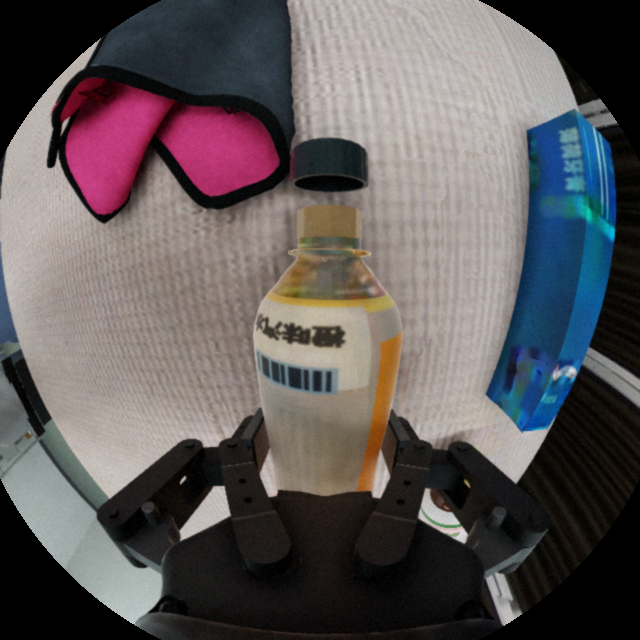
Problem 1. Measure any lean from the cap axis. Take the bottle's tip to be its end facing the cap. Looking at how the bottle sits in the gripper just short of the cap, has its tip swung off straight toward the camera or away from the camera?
Its tip has swung 2.2° away from the camera.
